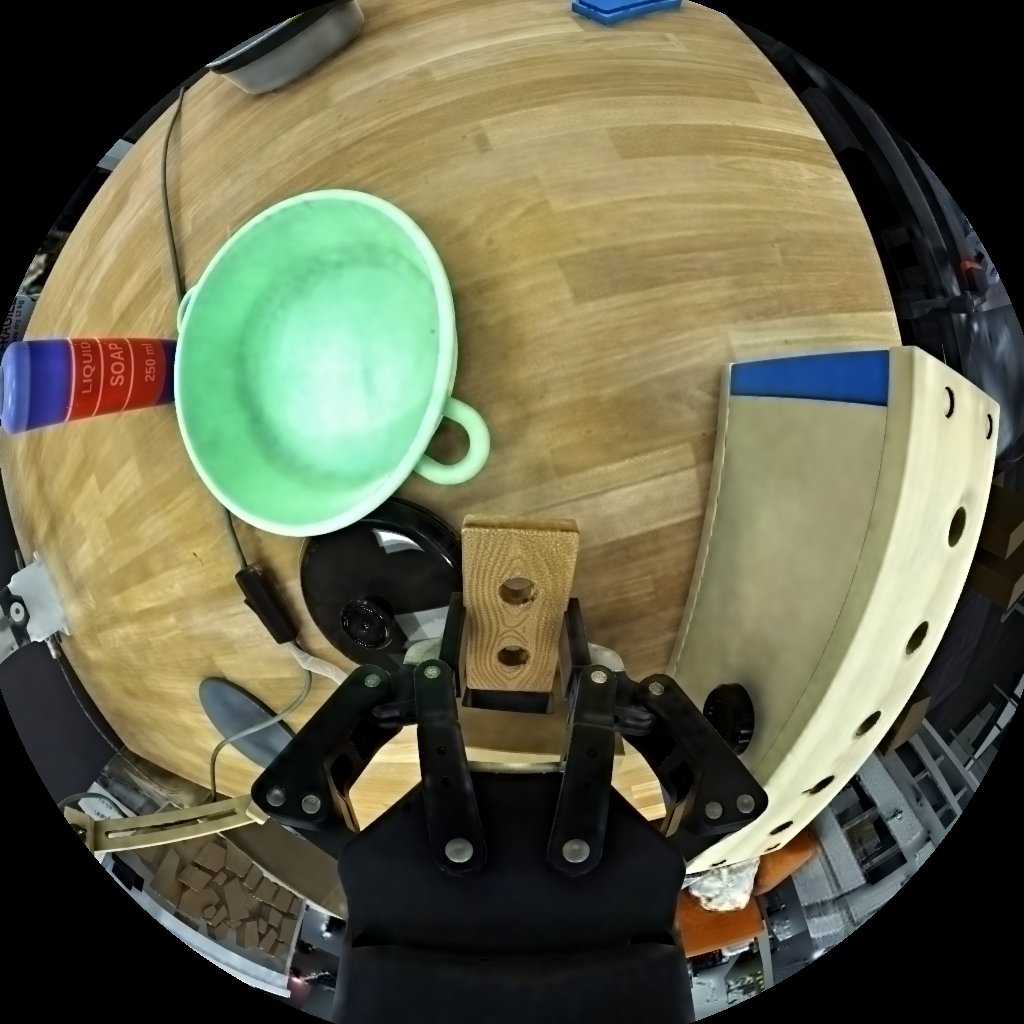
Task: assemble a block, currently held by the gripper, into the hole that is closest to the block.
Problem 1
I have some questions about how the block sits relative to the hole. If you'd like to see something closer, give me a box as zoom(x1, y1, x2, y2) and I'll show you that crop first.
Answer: zoom(300, 520, 670, 890)
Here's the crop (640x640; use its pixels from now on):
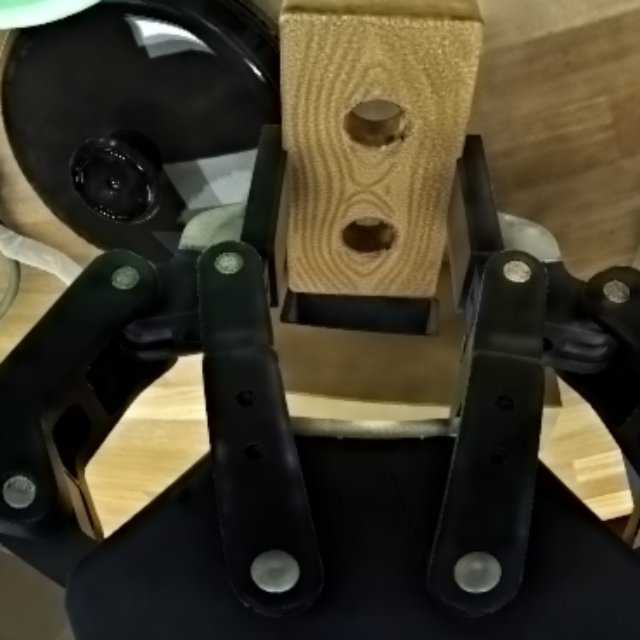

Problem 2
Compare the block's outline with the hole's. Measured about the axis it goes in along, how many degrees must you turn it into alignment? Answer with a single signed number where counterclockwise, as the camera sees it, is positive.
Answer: -5 degrees

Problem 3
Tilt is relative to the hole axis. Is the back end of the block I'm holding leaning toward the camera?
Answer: Yes.

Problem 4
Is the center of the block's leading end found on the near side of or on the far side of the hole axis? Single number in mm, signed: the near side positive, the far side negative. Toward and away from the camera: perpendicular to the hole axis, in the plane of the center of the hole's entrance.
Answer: 18

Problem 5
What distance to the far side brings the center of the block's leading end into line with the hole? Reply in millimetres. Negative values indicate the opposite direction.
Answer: 18

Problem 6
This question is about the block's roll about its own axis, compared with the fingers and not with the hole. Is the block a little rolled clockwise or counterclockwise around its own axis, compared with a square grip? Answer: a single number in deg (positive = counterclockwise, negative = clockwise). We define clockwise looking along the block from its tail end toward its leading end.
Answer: 0
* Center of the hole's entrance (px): (361, 311)
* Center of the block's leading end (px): (362, 282)
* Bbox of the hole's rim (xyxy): [287, 287, 431, 334]
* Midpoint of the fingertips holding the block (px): (370, 157)
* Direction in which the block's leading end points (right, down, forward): [-0.05, 0.89, 0.45]
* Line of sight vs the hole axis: 44 deg
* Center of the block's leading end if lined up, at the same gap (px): (365, 243)
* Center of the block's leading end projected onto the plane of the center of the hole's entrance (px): (357, 350)
